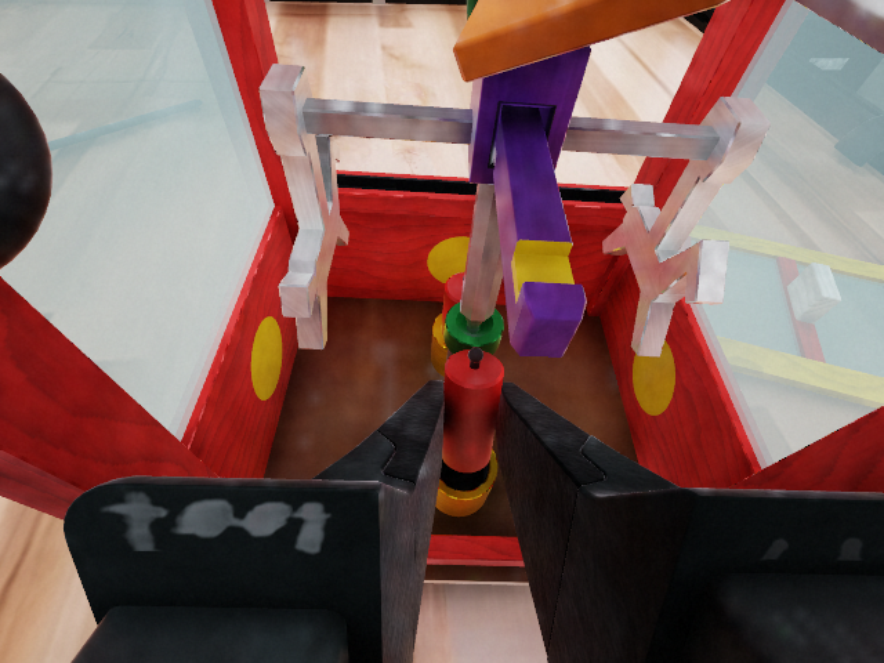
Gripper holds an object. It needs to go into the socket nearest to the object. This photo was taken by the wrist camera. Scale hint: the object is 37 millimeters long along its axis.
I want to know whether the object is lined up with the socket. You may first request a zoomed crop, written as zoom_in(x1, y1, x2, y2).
zoom_in(330, 340, 530, 540)
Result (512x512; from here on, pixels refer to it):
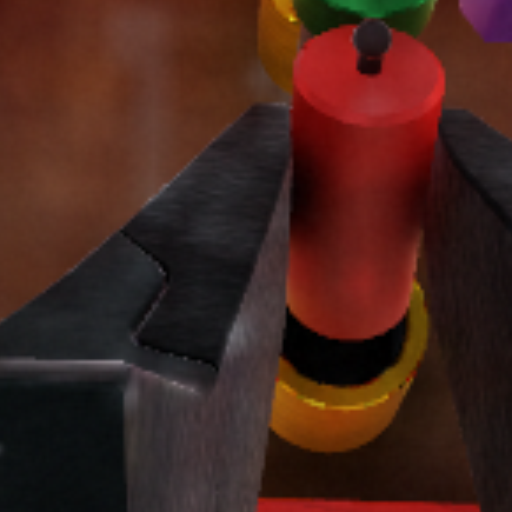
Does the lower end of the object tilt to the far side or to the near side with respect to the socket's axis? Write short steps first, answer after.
Lower end at (346, 289)
30 mm back along its center line: (367, 83)
If it were straight, that would be at (380, 160)
The difference has a component of 77.9 px to the far side
At about 9.61 px/mm, that's 77.9 / 9.61 = 8.1 mm
Its back end leans asin(8.1 / 30) = 16° that way, so its lower end points to the near side
Final answer: Near side
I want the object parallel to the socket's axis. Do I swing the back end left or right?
Right
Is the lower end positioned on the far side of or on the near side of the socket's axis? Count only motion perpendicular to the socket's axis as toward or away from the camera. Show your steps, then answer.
Lower end at (346, 289), socket at (339, 316)
Gap along the axis ≈ 4.3 mm
Pushed straight in, it lands at (342, 303)
Its miss has a component of 13.3 px to the far side
Scale that way ≈ 8.66 px/mm
Offset = 13.3 / 8.66 = 1.5 mm
Final answer: Far side
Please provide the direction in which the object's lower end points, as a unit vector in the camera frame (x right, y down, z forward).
[-0.03, 0.80, 0.59]
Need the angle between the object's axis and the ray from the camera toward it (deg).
38
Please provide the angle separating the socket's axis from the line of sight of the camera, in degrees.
21
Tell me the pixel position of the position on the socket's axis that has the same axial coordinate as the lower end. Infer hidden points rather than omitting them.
(343, 302)
